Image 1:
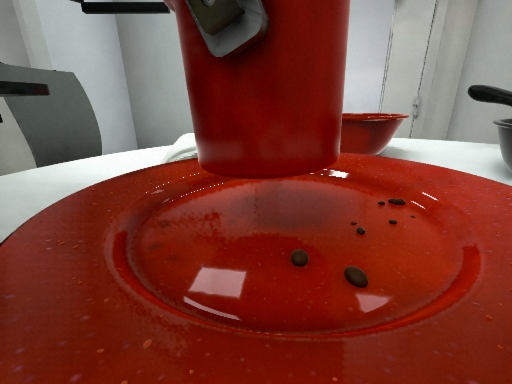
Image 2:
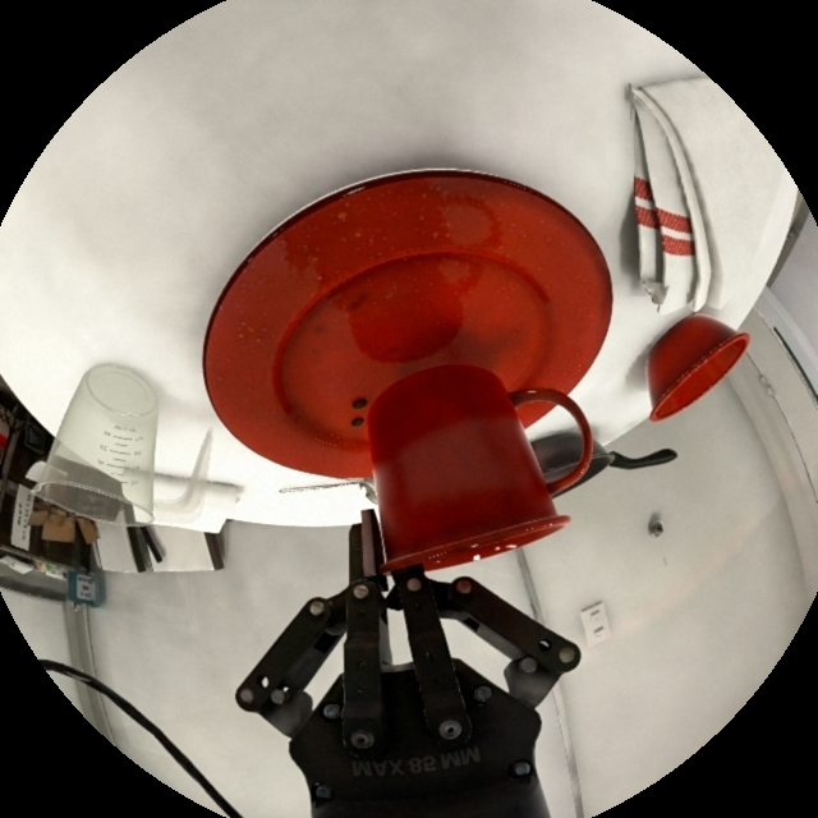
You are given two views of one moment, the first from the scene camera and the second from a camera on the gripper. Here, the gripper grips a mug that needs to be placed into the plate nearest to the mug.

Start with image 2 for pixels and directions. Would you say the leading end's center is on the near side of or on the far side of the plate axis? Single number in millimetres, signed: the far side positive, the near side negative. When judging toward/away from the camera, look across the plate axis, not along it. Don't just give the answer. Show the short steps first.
Image 2: leading end at [437, 410], plate at [429, 384]
Image 1: leading end at [268, 159], plate at [269, 189]
Let g be the gap along the axis, d the offset away from image 2's camera, and s the offset to the right in image 2
s ≈ -0.4 mm
In image 2 it looks 15.1 mm out along the axis: 0.83 g + 0.56 d = 15.1
In image 1 it looks -1.1 mm across the axis (right is positive): 1.0 d + 0.08 s = -1.1
Solving: g = 18.9 mm, d = -1.1 mm
Answer: -1.1

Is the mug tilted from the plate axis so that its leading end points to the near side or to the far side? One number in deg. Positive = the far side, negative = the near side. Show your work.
If it were straight, the mug would be seen about 61° from end-on
It's seen about 59° from end-on
Its rear end leans 61 - 59 = 2° to the near side, so its leading end points to the far side
Answer: 2
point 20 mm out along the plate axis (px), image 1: [269, 157]
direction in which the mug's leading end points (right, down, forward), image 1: [0.06, 0.93, 0.35]
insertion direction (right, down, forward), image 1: [0.02, 0.94, 0.34]
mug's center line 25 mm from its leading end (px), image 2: [448, 449]
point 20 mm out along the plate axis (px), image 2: [438, 412]
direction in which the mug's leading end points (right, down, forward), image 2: [-0.19, -0.82, 0.55]
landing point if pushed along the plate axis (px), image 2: [428, 383]
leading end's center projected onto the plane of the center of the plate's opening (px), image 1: [267, 190]

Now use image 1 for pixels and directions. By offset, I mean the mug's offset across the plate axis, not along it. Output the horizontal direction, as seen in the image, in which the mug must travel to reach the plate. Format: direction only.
right

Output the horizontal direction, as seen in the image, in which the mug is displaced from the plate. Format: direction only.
left
